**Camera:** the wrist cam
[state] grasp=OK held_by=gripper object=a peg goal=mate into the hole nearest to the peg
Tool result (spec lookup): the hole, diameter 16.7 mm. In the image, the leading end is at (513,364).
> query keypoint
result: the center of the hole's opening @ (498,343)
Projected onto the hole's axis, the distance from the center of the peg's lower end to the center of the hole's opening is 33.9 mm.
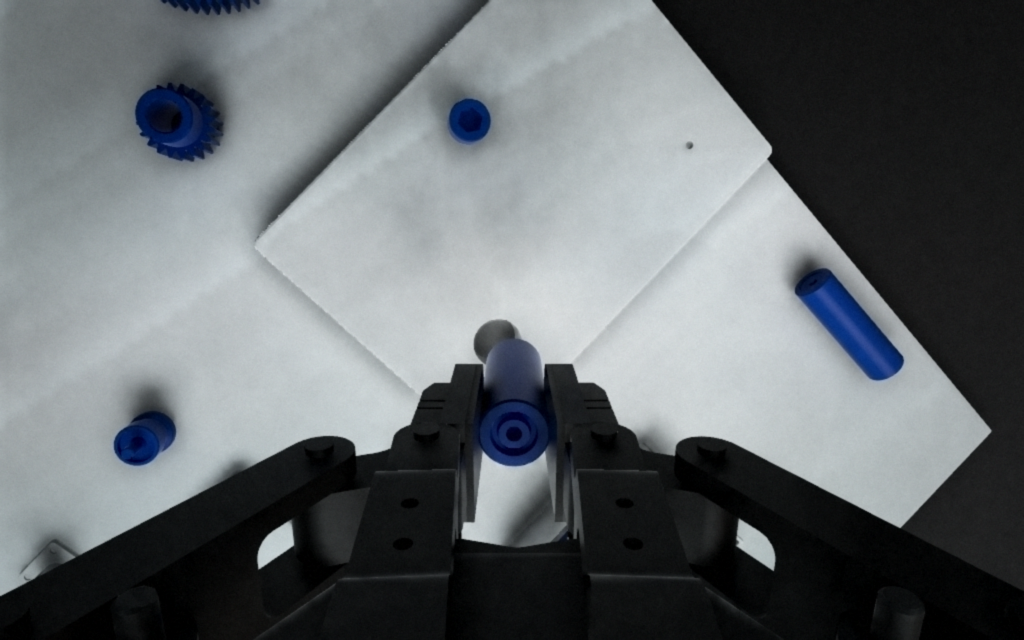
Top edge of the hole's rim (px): (497,319)
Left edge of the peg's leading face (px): (486,364)
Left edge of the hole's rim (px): (473,344)
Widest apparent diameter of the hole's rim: 49 px
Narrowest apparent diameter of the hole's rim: 47 px
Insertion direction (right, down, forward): [-0.17, -0.15, 0.97]
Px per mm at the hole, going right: 2.9
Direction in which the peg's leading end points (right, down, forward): [0.00, -0.25, 0.97]
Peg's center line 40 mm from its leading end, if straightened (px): (543,400)
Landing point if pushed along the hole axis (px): (496,343)
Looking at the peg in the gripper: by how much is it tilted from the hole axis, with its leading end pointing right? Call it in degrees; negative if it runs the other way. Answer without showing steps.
10.1
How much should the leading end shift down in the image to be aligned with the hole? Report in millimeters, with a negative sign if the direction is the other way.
-0.1
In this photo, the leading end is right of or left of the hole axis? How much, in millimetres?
Left, 0.5 mm
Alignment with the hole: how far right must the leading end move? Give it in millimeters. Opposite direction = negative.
0.5
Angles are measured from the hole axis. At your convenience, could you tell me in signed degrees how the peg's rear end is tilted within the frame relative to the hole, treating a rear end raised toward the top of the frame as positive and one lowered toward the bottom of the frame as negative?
-6.0°
